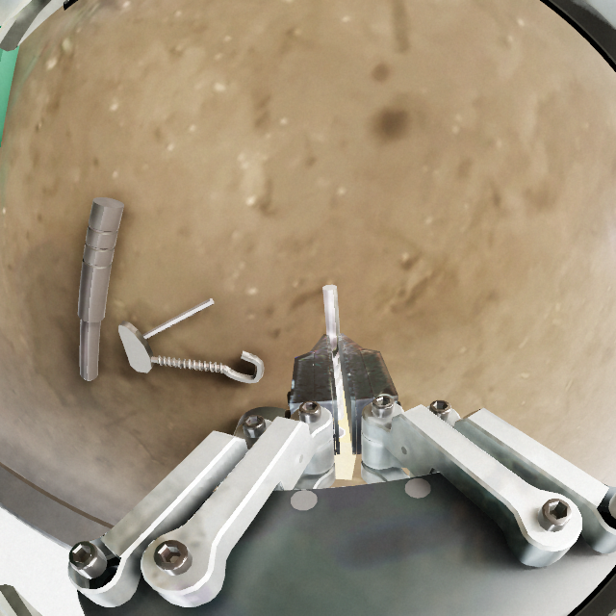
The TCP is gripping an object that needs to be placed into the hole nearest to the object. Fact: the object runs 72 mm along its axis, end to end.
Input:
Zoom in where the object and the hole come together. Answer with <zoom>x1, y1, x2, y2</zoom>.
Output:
<zoom>280, 360, 400, 480</zoom>
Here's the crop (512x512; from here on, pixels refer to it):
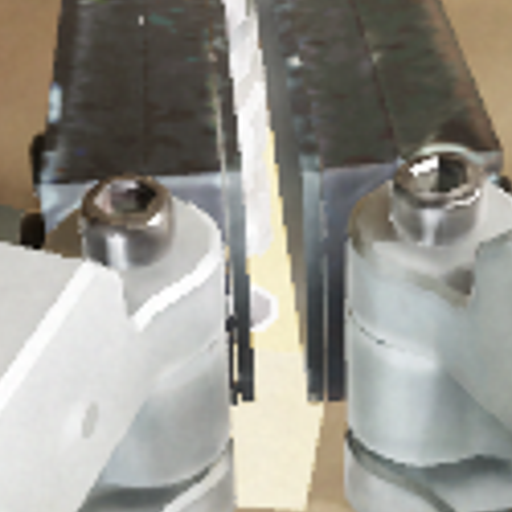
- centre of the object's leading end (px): [249, 240]
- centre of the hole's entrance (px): [246, 307]

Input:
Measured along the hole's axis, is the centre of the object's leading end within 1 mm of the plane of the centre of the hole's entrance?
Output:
no
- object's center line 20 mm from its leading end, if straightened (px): [260, 113]
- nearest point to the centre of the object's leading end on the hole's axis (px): [255, 212]
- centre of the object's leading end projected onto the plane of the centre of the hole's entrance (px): [240, 335]

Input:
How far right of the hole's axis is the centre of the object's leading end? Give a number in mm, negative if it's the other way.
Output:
-0.4

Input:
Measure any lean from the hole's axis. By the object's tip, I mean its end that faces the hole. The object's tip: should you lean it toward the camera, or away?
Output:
toward

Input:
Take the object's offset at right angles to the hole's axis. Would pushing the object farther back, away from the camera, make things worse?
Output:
No

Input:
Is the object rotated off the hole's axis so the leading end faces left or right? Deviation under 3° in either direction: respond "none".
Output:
right

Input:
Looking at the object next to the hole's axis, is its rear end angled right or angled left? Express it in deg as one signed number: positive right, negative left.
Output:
-6
